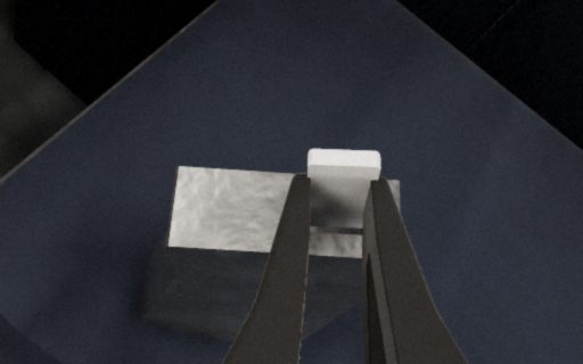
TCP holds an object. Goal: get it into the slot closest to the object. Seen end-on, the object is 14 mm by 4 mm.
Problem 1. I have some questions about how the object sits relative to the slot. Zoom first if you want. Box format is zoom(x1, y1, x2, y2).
zoom(250, 110, 420, 280)
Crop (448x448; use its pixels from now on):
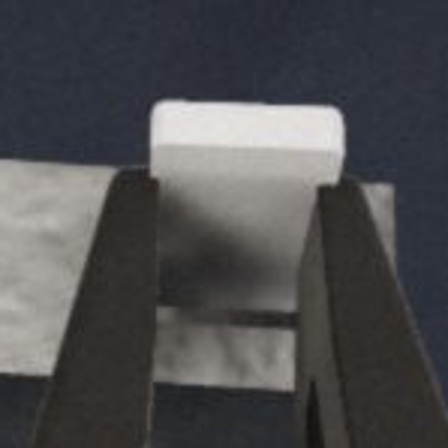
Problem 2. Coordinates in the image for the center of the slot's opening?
(217, 278)
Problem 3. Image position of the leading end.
(225, 288)
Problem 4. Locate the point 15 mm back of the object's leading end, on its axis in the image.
(236, 207)
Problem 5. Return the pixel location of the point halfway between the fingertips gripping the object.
(231, 203)
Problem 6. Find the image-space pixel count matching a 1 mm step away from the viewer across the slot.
10.4
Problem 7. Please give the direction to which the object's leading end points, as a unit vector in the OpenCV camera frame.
[0.00, 0.48, 0.88]
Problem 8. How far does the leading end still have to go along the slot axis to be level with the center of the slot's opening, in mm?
2.1 mm
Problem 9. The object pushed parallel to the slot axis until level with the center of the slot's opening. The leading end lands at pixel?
(222, 296)
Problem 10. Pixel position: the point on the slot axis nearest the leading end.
(219, 269)
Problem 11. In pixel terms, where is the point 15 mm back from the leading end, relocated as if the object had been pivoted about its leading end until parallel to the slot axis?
(248, 223)
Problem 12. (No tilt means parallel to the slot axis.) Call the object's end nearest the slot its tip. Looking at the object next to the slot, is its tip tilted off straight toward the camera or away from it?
Its tip is tilted off toward the camera.
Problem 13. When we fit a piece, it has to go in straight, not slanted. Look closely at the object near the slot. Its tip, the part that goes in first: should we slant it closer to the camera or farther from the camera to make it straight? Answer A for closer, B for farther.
B
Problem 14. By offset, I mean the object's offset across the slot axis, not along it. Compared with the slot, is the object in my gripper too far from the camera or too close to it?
It's too close to the camera.
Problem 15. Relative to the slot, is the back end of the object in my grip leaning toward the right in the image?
No
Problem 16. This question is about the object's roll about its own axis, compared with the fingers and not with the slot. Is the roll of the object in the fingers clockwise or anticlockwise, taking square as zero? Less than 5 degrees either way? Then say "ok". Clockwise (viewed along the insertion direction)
ok
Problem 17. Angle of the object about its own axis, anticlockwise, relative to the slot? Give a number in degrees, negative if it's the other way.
-0.1
